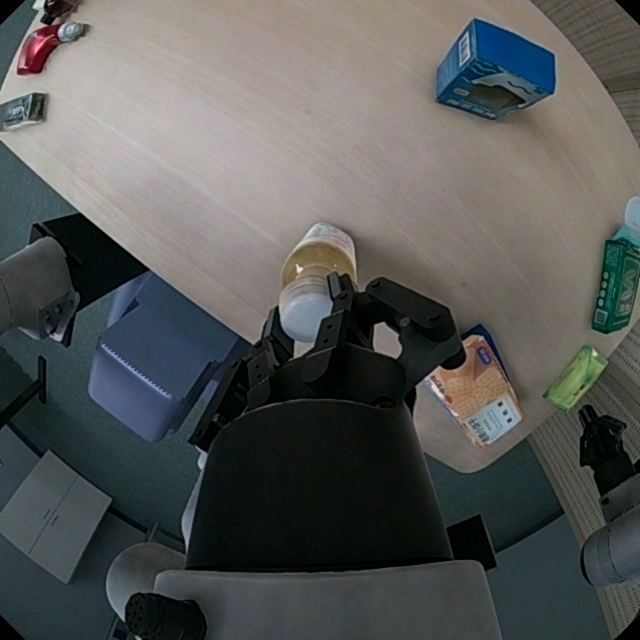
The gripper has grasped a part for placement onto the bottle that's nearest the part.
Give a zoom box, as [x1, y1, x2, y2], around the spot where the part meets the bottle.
[280, 240, 380, 340]
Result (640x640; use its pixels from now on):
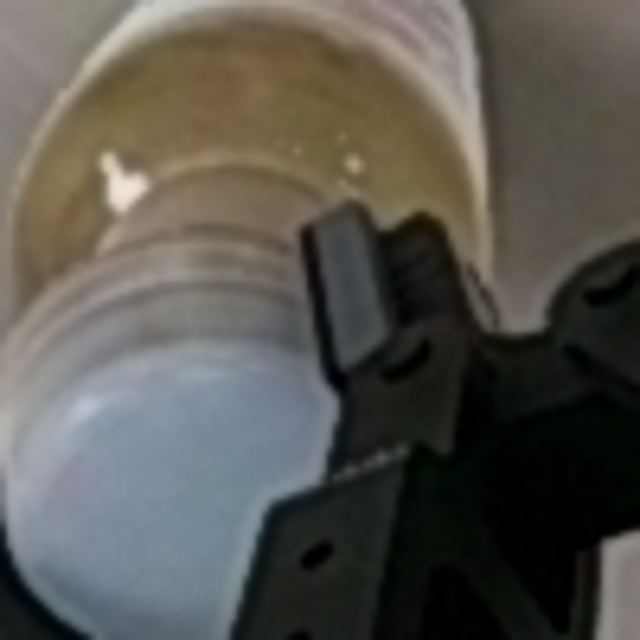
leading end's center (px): (186, 396)
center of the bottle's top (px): (216, 379)
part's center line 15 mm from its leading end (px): (201, 485)
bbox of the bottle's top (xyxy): [57, 224, 378, 525]
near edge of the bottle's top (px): (256, 228)
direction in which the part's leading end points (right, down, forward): [-0.13, -0.64, 0.76]
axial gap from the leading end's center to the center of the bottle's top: 7.0 mm
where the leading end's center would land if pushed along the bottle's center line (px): (193, 373)
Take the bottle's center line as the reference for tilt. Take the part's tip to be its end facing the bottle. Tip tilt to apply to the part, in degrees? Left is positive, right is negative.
-14°
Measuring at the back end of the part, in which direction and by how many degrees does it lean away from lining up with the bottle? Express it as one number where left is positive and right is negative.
-14°
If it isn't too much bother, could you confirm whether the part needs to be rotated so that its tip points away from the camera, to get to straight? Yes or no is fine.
Yes
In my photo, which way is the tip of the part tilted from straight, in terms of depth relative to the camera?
Toward the camera
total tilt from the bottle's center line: 19°
